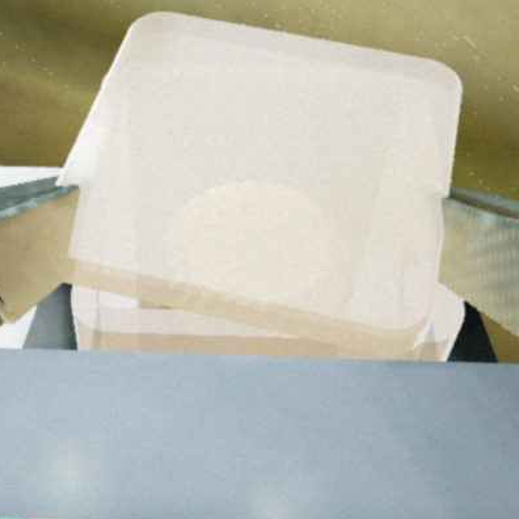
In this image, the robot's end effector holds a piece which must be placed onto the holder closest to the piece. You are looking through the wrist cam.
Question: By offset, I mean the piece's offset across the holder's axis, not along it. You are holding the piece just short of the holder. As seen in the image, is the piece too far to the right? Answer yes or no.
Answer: No
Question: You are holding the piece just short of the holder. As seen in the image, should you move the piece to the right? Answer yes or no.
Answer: Yes
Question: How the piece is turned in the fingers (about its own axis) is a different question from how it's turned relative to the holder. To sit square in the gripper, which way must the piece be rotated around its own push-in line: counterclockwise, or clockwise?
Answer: It must be rotated counterclockwise, by 12.7 degrees.
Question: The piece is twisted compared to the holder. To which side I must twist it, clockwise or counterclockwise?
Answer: Counterclockwise
